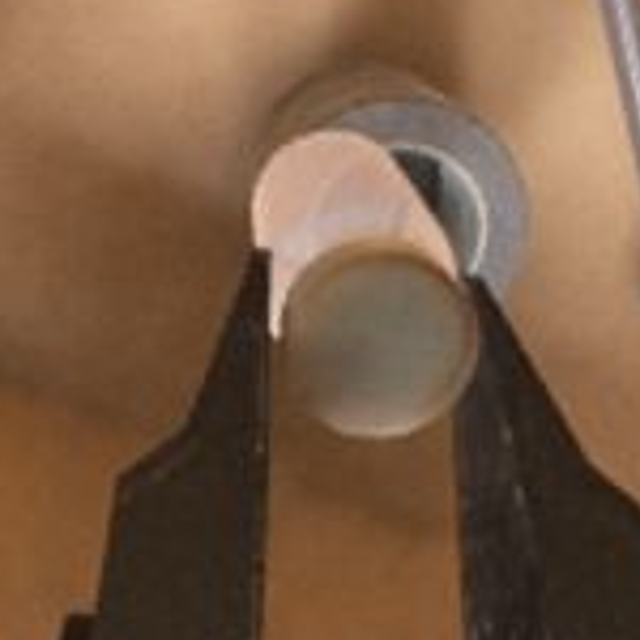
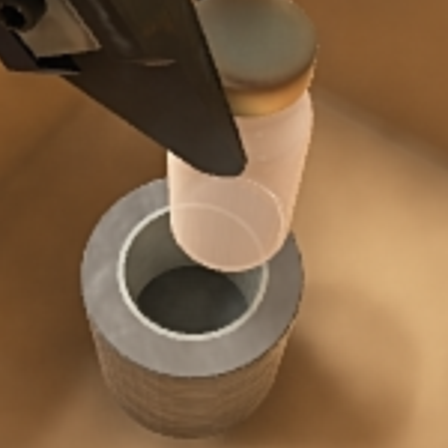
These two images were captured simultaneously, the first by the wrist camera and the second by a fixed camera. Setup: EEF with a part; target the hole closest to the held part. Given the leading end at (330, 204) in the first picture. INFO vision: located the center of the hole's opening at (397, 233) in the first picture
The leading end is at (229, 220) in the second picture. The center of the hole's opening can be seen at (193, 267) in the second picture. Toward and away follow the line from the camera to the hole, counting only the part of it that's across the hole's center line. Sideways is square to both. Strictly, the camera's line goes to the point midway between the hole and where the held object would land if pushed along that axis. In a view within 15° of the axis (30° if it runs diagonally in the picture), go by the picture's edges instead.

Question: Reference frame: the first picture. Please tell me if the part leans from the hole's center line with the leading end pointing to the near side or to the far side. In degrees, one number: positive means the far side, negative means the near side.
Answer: 0
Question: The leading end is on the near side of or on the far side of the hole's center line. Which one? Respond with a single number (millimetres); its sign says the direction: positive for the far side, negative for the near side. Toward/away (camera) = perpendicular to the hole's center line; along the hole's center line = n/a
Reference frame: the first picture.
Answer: -9.5
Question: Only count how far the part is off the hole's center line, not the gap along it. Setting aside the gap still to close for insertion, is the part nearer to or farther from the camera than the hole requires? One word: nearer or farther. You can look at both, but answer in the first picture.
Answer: nearer
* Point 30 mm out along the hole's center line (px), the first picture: (441, 304)
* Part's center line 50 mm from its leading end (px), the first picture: (379, 343)
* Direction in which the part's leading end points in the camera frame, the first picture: [-0.11, -0.29, 0.95]
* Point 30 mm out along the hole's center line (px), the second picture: (196, 184)
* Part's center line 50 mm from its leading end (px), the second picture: (247, 43)
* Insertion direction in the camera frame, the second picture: [-0.05, 0.57, 0.82]
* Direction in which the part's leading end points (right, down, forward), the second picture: [-0.04, 0.58, 0.81]
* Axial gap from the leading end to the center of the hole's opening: 1.3 mm
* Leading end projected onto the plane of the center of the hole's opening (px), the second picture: (229, 223)
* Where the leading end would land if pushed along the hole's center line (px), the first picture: (329, 201)
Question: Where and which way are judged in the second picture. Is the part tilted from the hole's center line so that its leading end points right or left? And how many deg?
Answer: Right, 1°
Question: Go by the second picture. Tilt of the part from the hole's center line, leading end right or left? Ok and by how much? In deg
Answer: Right, 1°
